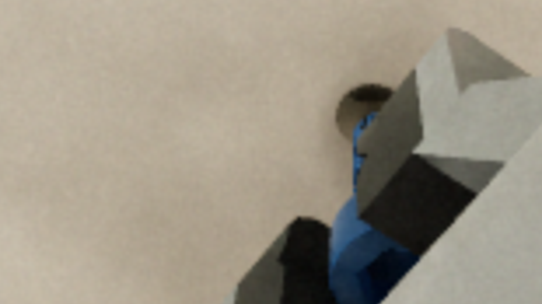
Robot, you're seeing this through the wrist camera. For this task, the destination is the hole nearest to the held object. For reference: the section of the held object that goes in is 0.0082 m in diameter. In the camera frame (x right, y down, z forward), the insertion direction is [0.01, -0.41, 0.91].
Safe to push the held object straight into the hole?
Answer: No. Shift the held object 1.8 mm to the left and 2.2 mm further from the camera. Then push it straight in.
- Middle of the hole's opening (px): (372, 117)
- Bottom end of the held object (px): (387, 140)
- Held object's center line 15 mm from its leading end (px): (393, 206)
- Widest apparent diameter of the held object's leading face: 69 px
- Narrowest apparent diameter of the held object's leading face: 61 px
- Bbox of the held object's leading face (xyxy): [353, 109, 421, 170]
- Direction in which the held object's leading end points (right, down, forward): [-0.01, -0.41, 0.91]
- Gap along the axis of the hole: 10.5 mm
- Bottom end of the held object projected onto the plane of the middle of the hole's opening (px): (385, 102)
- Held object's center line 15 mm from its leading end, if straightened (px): (391, 207)
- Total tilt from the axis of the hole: 1.1°
